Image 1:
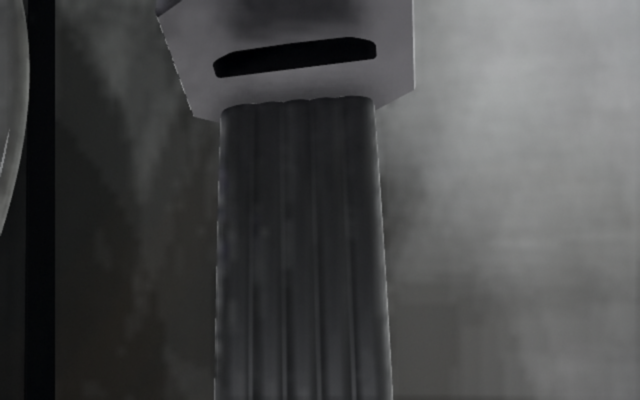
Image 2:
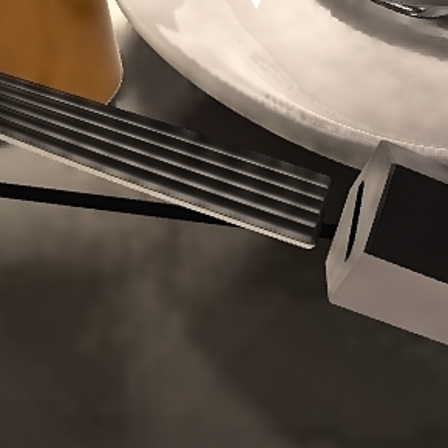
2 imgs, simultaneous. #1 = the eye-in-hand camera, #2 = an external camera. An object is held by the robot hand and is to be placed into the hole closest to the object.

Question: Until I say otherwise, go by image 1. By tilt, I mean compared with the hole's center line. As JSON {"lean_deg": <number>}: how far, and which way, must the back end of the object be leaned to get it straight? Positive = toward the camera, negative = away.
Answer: {"lean_deg": 6}
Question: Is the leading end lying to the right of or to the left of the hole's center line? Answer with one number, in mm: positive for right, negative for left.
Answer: 0
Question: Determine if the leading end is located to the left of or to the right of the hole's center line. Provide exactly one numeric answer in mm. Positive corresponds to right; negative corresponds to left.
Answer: 0
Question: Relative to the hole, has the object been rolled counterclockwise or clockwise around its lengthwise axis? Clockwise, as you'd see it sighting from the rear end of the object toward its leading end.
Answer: clockwise
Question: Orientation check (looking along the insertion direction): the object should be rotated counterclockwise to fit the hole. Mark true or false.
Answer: True
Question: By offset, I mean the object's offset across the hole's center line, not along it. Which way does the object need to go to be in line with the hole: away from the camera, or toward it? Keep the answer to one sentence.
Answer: It needs to go toward the camera.
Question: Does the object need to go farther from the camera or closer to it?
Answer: Closer to the camera, by 2 mm.
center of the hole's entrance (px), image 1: (293, 56)
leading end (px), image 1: (297, 100)
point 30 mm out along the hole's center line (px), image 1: (309, 344)
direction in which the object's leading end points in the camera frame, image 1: [-0.03, -0.86, 0.50]
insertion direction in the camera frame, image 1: [-0.06, -0.80, 0.60]
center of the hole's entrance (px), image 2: (355, 217)
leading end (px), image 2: (325, 212)
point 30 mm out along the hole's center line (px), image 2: (167, 144)
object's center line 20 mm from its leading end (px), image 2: (200, 171)
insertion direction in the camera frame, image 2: [0.92, 0.37, 0.16]
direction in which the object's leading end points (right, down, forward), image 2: [0.95, 0.32, 0.06]
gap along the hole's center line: 4 mm
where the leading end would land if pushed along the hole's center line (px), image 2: (352, 222)
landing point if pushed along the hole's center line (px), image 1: (295, 67)
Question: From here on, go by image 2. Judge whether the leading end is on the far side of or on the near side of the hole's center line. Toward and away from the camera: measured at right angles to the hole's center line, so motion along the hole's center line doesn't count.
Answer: far side
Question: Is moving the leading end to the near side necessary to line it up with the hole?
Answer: yes
